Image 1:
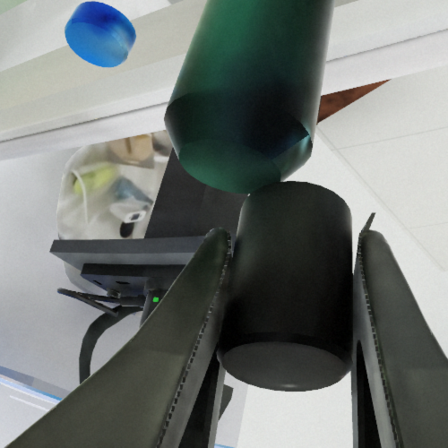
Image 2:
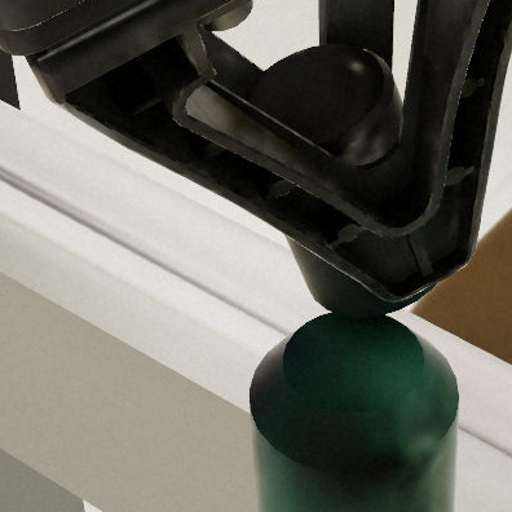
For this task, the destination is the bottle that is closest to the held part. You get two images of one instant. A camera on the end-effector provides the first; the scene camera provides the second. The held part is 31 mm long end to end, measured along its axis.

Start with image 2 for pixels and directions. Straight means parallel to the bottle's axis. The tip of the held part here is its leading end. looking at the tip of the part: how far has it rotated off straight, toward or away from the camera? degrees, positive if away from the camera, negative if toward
+2°
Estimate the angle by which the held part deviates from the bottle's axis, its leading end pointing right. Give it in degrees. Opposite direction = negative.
16
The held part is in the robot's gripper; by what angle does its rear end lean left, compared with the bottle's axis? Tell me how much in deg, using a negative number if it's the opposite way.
16
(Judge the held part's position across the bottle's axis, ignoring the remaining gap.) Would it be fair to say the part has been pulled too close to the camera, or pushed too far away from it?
pushed
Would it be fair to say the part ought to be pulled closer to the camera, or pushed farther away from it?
pulled
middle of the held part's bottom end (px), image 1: (296, 218)
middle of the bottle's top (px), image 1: (229, 168)
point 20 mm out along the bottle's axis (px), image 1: (203, 270)
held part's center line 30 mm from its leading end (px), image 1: (284, 361)
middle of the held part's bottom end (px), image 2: (378, 259)
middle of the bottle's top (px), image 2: (353, 360)
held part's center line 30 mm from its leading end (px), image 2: (315, 102)
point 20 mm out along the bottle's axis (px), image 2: (352, 252)
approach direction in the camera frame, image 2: [0.03, 0.71, 0.70]
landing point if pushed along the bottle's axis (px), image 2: (378, 278)
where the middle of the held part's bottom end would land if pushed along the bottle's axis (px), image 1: (299, 201)
